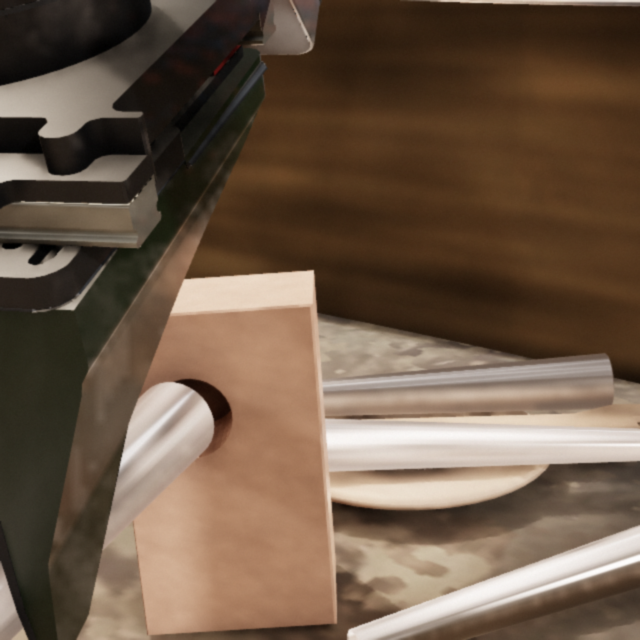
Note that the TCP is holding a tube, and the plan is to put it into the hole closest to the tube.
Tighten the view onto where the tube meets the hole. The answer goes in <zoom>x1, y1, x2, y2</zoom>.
<zoom>60, 320, 270, 530</zoom>
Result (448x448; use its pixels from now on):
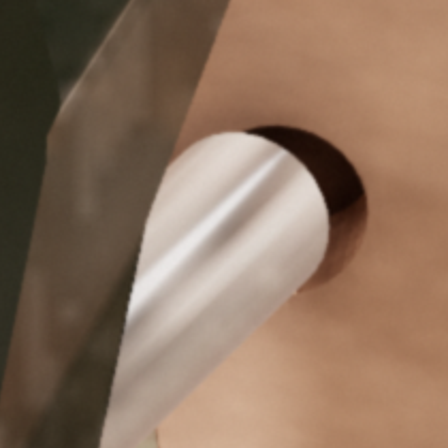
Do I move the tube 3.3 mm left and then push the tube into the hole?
Not yet. That move goes the wrong way. Swing the tube's tail end 14 degrees right and 7 degrees to the near side, pivoting on its leading end. Shift the tube 3.3 mm right. Then slide it straight in.
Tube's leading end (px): (246, 214)
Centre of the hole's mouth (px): (277, 210)
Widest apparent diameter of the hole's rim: 180 px
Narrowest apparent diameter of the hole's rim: 167 px
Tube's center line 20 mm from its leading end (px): (175, 284)
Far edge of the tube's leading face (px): (224, 288)
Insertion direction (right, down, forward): [0.00, -0.27, 0.96]
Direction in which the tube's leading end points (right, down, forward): [0.27, -0.30, 0.92]
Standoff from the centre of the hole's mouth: 5.2 mm
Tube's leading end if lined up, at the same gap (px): (272, 226)
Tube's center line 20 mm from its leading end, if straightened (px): (223, 280)
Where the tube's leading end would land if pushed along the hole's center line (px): (252, 198)
